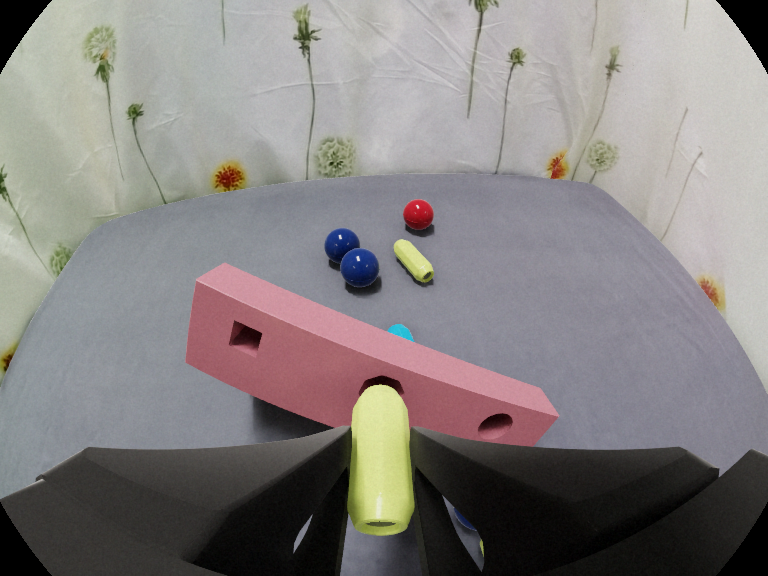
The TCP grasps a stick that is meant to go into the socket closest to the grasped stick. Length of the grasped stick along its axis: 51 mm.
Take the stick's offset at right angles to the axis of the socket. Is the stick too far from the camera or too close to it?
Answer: Too close to the camera, by 11.0 mm.
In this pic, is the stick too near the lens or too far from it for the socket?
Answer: Too near
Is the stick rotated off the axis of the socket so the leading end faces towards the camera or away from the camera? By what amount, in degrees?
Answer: 4.7 deg towards
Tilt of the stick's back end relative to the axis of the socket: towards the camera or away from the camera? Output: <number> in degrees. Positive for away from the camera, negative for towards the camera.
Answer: 4.7
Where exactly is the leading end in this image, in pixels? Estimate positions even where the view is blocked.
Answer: (380, 397)
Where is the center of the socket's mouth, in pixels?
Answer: (381, 393)
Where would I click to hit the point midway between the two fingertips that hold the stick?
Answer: (380, 445)
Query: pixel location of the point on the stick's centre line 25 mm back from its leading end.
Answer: (380, 451)
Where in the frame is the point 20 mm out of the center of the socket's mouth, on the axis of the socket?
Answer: (381, 425)
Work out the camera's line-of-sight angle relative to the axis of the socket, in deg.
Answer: 39.1
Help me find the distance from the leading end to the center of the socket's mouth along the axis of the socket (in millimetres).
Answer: 15.8
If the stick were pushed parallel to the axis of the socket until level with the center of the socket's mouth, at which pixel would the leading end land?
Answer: (380, 373)
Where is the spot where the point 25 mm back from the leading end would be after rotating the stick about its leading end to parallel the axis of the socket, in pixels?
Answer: (380, 447)
